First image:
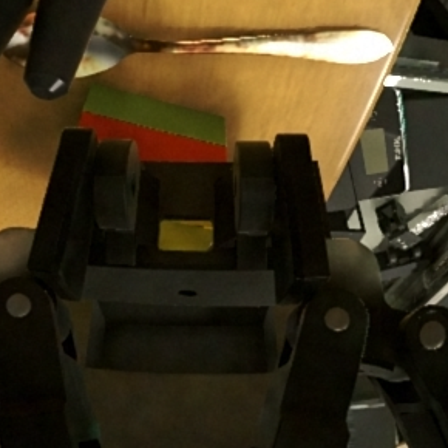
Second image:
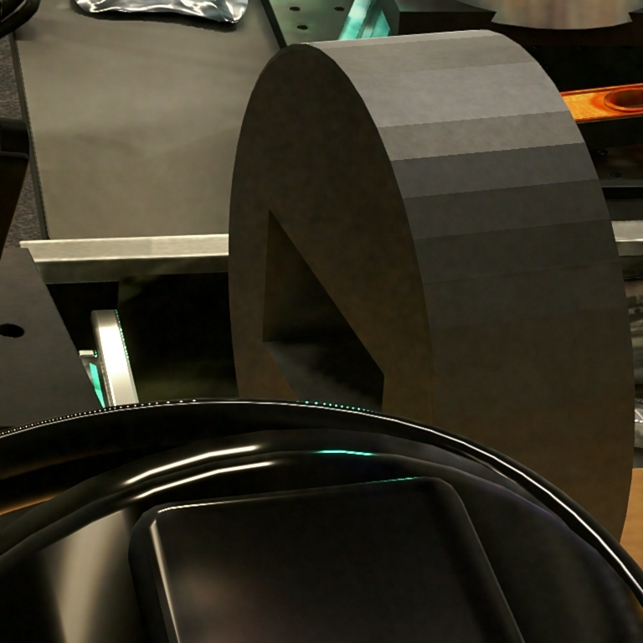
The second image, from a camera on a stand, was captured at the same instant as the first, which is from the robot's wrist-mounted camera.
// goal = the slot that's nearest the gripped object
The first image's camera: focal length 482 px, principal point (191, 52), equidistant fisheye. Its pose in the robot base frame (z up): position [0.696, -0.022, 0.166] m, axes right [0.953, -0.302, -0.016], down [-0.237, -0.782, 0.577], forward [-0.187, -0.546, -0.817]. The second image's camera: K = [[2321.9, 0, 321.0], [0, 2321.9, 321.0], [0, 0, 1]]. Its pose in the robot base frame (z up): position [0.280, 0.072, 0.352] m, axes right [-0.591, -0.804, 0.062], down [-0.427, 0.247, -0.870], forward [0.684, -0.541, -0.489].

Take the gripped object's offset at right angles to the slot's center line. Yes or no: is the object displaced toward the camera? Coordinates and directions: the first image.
No
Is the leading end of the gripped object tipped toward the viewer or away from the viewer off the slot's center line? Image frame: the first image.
Away
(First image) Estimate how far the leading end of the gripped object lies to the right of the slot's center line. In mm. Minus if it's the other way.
3.5
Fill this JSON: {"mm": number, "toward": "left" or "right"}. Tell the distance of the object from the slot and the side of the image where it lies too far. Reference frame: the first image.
{"mm": 3.5, "toward": "right"}
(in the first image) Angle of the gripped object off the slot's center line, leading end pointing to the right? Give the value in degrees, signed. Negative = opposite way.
1
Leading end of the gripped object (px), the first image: (188, 257)
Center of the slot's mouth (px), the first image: (182, 335)
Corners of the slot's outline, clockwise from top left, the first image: (94, 294), (272, 296), (279, 372), (84, 368)
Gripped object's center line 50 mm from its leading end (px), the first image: (183, 173)
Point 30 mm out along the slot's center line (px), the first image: (180, 306)
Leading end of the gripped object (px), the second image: (60, 398)
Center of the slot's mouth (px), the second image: (318, 355)
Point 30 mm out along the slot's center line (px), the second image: (189, 371)
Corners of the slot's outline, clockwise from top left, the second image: (269, 208), (385, 373), (372, 517), (261, 341)
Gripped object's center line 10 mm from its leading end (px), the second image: (15, 399)
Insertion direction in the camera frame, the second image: [0.94, -0.11, 0.31]
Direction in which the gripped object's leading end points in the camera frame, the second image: [0.93, -0.01, 0.38]
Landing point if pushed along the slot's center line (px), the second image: (312, 367)
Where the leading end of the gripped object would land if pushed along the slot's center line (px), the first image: (190, 325)
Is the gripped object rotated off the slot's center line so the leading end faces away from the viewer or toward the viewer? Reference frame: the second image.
Away
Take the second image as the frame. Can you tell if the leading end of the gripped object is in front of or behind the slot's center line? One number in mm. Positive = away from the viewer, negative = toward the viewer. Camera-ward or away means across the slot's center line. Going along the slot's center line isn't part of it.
5.3
